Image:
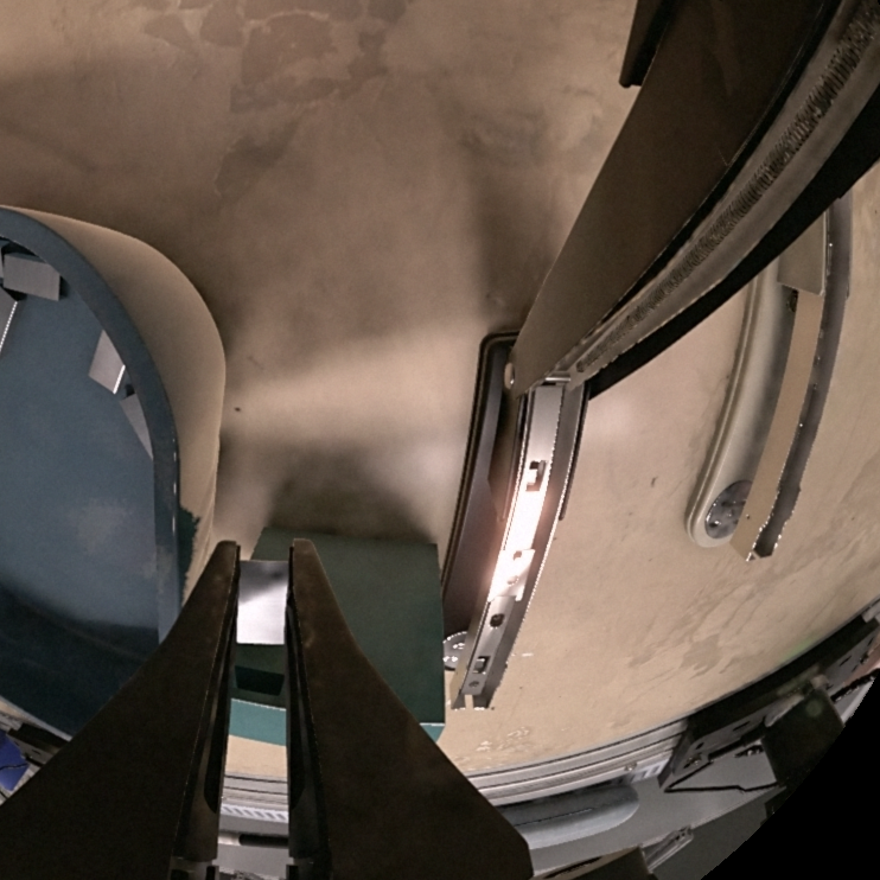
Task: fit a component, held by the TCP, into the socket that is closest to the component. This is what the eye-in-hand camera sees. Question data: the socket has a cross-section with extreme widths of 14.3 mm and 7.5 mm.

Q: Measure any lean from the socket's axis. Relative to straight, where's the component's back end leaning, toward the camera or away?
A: It's leaning away from the camera.
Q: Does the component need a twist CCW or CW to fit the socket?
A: It needs a 14° twist CW.
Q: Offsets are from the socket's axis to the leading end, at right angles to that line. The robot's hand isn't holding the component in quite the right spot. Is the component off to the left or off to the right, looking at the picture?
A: It's off to the right.
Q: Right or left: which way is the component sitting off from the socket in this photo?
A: right
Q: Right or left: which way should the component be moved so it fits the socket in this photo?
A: left
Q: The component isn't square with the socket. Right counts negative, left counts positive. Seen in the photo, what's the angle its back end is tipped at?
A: -4°
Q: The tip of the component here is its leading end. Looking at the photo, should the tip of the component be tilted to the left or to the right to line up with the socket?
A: To the right.
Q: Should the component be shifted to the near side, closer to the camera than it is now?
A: Yes
